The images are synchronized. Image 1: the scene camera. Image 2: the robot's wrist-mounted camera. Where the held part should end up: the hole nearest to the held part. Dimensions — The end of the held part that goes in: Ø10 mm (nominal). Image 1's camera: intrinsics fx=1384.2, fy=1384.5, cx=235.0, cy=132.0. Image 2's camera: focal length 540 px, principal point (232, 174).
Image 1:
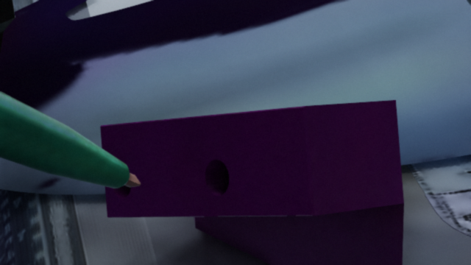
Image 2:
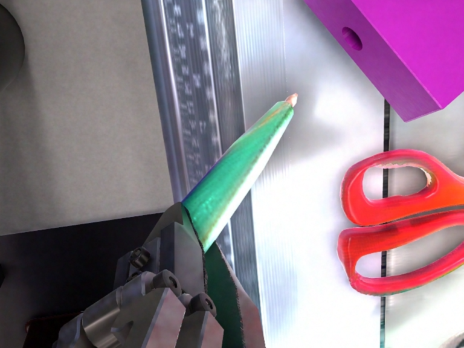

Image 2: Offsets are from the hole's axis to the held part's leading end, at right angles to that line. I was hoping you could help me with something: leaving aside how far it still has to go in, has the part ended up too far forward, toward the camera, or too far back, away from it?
forward
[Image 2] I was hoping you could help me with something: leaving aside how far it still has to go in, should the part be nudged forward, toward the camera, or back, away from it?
back
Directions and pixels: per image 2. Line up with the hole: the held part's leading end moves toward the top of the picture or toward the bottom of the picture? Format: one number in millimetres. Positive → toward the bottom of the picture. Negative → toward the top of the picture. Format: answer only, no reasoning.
-3
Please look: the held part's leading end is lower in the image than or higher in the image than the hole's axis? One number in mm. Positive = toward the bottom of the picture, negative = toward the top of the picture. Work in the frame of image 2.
3
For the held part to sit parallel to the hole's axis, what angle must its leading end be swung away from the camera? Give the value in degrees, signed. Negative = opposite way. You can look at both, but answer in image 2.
-21
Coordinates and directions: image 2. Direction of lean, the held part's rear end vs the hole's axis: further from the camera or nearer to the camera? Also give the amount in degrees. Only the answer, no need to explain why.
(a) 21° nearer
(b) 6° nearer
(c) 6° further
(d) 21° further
a
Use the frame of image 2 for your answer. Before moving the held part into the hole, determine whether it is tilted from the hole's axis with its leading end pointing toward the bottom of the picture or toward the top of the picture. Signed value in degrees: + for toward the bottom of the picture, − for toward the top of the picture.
-10
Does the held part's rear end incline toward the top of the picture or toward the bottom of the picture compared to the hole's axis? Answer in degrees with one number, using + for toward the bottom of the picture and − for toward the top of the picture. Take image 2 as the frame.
10
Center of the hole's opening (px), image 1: (217, 177)
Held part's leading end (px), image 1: (139, 184)
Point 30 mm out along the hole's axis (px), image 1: (141, 185)
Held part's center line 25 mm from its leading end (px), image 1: (82, 159)
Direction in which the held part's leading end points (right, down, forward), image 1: [0.60, 0.30, 0.74]
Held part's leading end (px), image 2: (296, 94)
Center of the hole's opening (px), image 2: (352, 38)
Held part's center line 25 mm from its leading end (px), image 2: (263, 136)
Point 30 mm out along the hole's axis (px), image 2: (297, 84)
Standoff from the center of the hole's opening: 33 mm
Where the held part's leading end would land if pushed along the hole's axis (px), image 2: (357, 43)
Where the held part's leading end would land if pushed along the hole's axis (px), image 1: (222, 175)
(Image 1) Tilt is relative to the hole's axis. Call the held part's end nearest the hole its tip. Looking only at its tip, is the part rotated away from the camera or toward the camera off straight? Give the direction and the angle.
Away from the camera, 12°
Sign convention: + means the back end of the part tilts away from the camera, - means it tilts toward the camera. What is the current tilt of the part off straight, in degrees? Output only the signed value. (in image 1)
-12
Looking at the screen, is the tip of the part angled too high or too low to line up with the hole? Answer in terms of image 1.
Too low
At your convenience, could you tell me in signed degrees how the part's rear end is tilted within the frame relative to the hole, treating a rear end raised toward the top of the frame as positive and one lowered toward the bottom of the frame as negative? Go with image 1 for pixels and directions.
+20°
